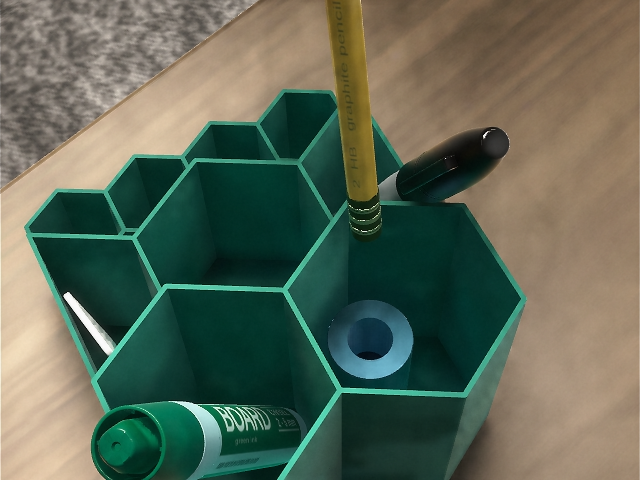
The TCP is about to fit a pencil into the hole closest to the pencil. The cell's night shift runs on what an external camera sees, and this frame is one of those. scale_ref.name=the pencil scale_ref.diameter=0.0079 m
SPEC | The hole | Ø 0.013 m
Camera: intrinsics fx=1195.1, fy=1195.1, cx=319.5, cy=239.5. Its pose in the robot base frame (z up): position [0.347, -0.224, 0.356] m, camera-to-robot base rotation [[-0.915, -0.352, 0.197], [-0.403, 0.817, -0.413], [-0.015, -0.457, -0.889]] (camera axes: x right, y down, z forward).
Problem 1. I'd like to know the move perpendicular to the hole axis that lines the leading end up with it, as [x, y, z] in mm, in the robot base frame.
[-4.4, 5.3, 0.0]
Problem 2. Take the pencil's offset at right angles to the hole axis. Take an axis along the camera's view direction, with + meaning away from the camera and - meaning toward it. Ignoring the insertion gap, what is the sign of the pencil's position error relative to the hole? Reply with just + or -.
+
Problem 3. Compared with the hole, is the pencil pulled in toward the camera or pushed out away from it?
Pushed out
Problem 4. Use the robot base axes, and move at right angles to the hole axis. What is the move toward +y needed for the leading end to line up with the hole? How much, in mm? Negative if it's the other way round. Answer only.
5.3
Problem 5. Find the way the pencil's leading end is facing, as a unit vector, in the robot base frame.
[-0.17, 0.19, -0.97]
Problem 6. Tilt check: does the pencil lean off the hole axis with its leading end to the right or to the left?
right
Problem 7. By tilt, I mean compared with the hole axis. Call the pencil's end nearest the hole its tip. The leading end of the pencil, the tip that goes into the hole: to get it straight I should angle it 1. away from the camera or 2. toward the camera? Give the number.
1
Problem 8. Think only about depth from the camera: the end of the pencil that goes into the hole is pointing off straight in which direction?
Toward the camera
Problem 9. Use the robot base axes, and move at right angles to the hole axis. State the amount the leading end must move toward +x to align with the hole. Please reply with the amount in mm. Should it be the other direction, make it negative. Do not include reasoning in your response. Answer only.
-4.4
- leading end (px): (366, 231)
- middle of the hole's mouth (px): (370, 338)
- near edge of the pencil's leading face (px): (365, 243)
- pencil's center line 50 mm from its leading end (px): (350, 78)
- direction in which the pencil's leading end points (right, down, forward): [0.10, 0.65, 0.75]
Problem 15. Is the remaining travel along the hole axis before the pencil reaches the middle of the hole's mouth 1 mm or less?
no
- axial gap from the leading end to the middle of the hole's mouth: 53.1 mm
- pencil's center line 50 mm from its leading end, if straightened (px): (371, 120)
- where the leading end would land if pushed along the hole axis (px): (363, 317)
